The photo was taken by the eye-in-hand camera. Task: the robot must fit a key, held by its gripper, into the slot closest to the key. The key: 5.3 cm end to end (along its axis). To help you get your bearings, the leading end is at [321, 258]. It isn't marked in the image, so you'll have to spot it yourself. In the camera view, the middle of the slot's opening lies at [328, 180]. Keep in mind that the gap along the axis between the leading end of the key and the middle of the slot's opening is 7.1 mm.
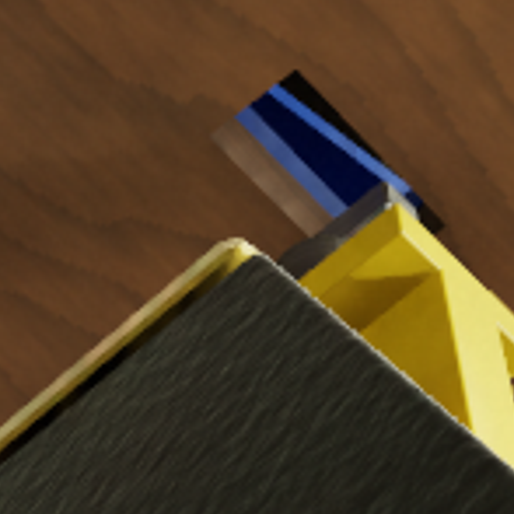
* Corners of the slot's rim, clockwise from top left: [211, 135], [295, 70], [444, 225], [360, 286]
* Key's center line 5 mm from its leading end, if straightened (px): [316, 294]
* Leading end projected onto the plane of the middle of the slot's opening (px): [329, 210]
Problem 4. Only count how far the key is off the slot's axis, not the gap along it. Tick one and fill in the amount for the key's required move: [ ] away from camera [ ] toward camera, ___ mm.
Toward camera, 3 mm
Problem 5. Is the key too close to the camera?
No.
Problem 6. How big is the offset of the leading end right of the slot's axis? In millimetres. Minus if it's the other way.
0
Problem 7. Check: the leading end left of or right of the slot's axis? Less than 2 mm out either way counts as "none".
none
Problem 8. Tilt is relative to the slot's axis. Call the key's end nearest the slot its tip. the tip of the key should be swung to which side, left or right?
right
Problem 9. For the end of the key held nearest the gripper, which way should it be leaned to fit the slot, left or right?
left
